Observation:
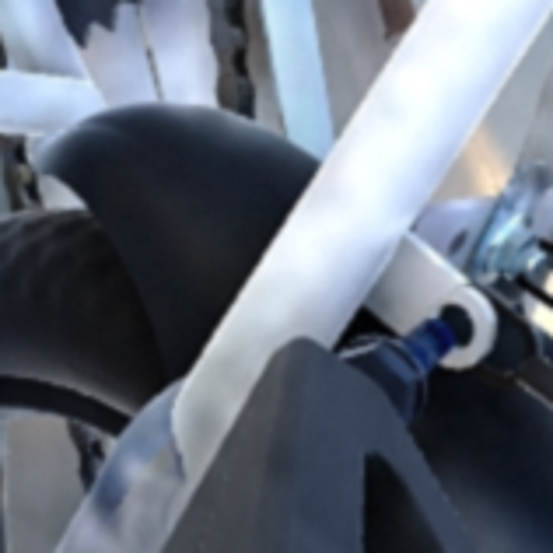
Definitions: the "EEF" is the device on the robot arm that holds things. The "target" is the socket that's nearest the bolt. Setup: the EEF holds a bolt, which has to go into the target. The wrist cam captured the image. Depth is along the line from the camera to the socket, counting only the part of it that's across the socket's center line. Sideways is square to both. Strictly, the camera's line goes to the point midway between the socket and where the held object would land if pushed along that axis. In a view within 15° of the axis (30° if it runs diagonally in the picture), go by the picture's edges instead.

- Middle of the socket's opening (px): [451, 327]
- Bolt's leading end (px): [434, 338]
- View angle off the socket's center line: 29 degrees
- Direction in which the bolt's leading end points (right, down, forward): [0.40, -0.30, 0.87]
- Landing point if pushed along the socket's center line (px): [454, 329]
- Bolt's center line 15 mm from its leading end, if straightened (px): [378, 361]

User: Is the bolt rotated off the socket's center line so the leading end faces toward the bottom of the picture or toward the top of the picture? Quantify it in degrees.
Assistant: Up, 8 degrees

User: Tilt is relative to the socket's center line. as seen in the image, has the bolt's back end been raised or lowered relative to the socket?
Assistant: it's been lowered.

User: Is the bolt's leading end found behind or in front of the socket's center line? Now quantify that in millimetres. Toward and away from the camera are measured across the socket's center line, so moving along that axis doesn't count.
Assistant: In front, 0.3 mm

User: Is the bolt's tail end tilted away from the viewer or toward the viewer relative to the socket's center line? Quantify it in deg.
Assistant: Toward, 2 degrees
